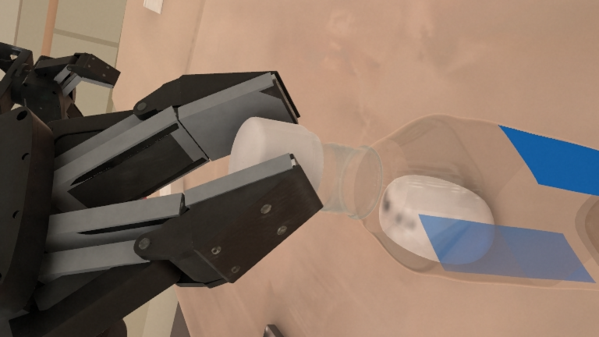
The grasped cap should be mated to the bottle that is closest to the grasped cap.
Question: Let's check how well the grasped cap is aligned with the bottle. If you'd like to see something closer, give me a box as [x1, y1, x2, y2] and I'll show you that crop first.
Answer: [210, 90, 350, 230]
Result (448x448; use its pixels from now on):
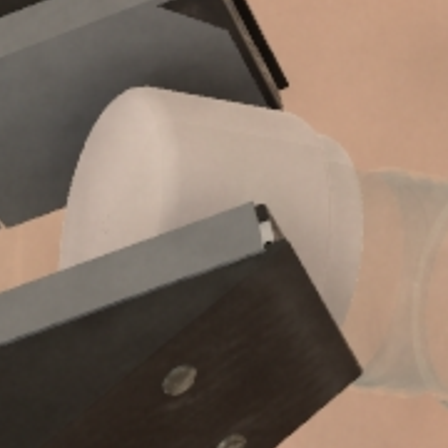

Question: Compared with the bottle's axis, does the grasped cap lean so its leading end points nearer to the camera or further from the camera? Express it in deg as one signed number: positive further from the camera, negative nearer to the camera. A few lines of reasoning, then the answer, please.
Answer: Leading end at [301, 257]
20 mm back along its center line: [143, 231]
If it were straight, that would be at [143, 232]
The difference has a component of 0.2 px nearer to the camera
At about 3.3 px/mm, that's 0.2 / 3.3 = 0.1 mm
Its back end leans asin(0.1 / 20) = 0° that way
Final answer: 0

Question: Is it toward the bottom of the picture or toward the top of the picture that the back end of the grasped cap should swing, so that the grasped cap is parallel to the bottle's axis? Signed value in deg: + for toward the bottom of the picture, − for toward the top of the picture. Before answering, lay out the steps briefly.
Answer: Leading end at [301, 257]
20 mm back along its center line: [143, 231]
If it were straight, that would be at [143, 232]
The difference has a component of 0.9 px toward the top of the picture
At about 8.98 px/mm, that's 0.9 / 8.98 = 0.1 mm
Its back end leans asin(0.1 / 20) = 0° that way
Final answer: 0

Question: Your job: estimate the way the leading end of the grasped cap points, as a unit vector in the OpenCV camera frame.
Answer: [0.88, 0.15, 0.44]

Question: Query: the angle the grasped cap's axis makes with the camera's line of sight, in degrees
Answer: 63°

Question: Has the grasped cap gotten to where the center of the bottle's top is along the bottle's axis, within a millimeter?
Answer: no

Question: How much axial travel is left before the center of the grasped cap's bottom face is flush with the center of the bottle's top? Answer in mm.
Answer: 7.6 mm

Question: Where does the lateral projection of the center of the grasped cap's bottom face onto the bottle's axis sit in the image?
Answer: [306, 268]

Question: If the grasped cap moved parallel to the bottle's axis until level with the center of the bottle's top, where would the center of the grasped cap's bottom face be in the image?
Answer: [358, 267]

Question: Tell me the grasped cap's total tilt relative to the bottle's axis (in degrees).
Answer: 0°
